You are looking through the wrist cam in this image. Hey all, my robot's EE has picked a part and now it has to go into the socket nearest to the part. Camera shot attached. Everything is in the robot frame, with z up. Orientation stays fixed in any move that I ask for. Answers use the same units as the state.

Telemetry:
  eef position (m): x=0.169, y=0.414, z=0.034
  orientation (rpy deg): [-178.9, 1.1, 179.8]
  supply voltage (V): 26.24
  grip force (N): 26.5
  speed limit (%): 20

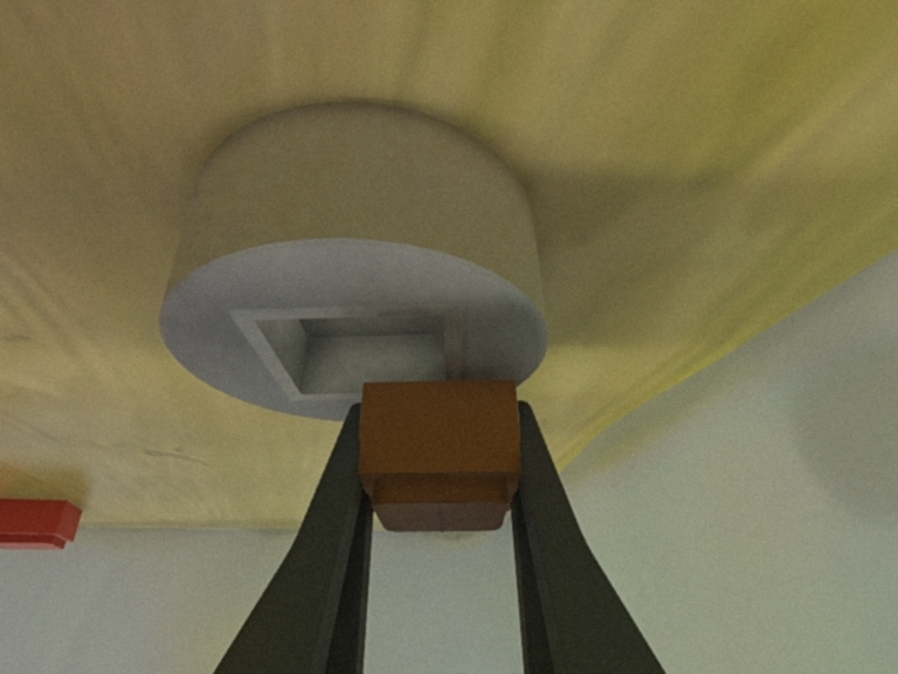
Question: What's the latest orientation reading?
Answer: [-178.9, 1.1, 179.8]

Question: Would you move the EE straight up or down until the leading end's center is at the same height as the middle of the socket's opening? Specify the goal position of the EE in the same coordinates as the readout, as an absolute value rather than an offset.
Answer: x=0.169, y=0.414, z=0.031

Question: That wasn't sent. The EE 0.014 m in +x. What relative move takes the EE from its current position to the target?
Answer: x=0.014, y=0.000, z=0.000
